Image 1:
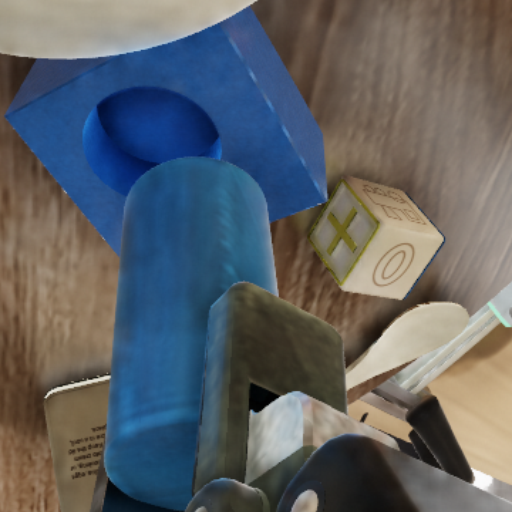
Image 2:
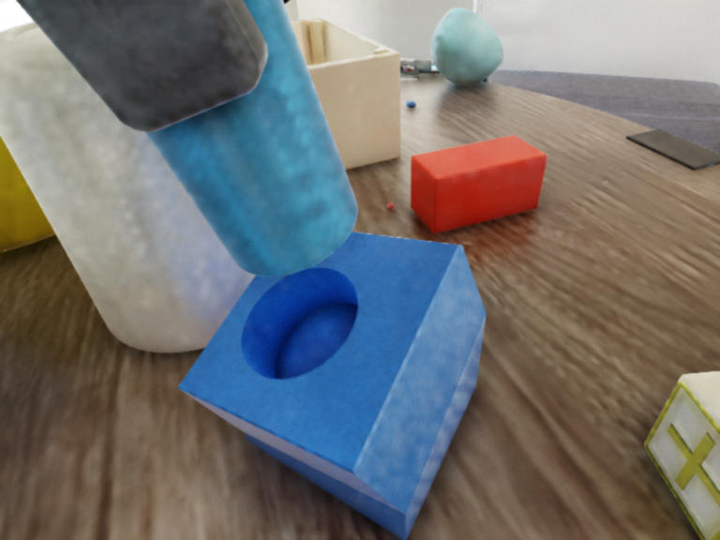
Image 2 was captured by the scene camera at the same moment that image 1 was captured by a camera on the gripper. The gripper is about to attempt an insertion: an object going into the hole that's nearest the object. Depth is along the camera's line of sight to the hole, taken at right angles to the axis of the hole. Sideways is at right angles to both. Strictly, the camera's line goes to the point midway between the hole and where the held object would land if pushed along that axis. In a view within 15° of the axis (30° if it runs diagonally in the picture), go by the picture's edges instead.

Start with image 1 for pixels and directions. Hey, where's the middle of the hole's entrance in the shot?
(151, 147)

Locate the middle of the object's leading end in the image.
(195, 212)

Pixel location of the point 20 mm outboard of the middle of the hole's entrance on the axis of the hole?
(137, 200)

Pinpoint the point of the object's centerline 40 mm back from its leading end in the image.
(198, 367)

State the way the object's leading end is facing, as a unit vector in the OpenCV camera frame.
[0.01, -0.69, 0.72]

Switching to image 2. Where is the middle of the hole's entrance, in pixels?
(297, 319)

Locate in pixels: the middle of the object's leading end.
(294, 227)

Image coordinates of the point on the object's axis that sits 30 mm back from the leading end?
(229, 102)

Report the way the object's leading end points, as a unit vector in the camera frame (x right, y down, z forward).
[0.28, 0.66, 0.70]

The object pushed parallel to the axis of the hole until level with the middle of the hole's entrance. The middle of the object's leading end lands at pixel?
(337, 288)

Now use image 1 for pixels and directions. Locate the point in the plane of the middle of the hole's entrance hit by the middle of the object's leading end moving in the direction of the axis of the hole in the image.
(205, 149)

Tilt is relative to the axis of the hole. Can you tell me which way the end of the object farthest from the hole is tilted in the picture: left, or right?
Right

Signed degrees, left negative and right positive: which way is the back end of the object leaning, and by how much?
+6.4°

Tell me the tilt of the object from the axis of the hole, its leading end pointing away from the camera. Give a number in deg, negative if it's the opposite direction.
-0.6

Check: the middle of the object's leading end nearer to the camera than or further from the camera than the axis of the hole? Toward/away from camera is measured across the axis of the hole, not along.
nearer

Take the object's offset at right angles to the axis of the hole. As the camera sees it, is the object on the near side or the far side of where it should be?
the near side
